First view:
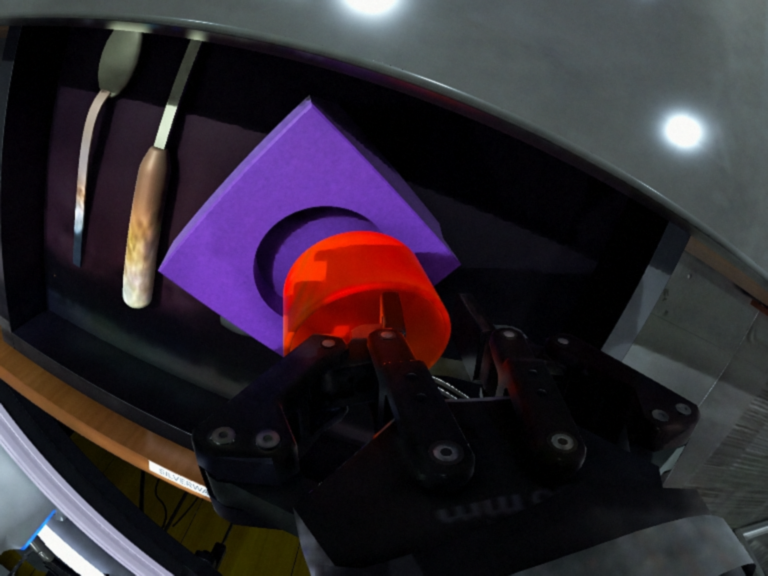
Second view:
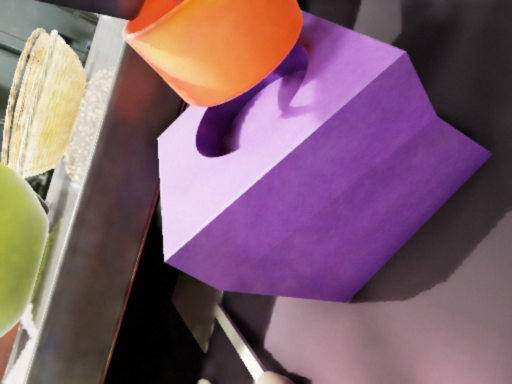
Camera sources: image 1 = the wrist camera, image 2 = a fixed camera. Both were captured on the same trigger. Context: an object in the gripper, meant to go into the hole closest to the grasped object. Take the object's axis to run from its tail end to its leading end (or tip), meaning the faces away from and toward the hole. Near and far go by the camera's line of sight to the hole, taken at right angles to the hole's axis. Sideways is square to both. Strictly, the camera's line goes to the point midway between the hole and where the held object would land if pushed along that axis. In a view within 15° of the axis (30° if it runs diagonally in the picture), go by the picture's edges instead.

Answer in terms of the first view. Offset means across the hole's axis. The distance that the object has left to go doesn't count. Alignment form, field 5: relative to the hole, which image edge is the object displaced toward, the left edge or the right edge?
Right edge
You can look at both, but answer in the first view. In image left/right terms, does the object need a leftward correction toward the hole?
Yes
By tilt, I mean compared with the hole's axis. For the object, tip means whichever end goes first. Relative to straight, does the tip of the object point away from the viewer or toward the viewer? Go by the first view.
toward
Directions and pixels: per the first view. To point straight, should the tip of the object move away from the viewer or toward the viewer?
away
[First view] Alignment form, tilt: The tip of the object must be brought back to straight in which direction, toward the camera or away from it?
The tip must be brought back 7° away from the camera.
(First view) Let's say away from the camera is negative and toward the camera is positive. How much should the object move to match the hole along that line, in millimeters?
+3 mm
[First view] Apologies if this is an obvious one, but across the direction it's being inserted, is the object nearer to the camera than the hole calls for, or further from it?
further
